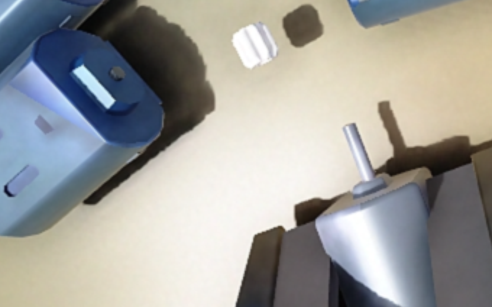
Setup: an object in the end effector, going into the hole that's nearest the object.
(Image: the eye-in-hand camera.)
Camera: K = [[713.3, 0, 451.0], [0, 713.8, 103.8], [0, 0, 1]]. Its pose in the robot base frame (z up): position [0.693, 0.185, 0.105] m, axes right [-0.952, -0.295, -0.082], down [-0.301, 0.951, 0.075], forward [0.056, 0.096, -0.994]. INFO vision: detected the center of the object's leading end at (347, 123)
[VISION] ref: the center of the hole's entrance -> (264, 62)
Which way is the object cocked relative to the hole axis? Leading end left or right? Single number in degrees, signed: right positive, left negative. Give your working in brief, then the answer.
Leading end at (347, 123)
20 mm back along its center line: (400, 258)
If it were straight, that would be at (414, 252)
The difference has a component of 15.7 px left
At about 7.32 px/mm, that's 15.7 / 7.32 = 2.1 mm
Its tail end leans asin(2.1 / 20) = 6° that way, so its leading end points right
Answer: 6
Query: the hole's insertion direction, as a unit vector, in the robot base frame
[0.70, -0.71, 0.00]
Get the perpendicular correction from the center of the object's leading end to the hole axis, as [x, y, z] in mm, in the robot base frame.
[4.3, 4.2, 1.4]
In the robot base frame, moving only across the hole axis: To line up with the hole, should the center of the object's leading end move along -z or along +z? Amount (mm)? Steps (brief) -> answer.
Move right ≈ -6.2 mm, along [-0.69, -0.67, -0.27]
Move to the far side ≈ 0.3 mm, along [0.20, 0.19, -0.96]
z: -6.2 × -0.27 + 0.3 × -0.96 = 1.4 mm
Answer: 1.4 mm +z
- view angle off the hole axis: 82°
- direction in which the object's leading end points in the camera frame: [-0.36, -0.93, -0.03]
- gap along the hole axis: 12.6 mm
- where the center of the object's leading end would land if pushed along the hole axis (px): (305, 41)
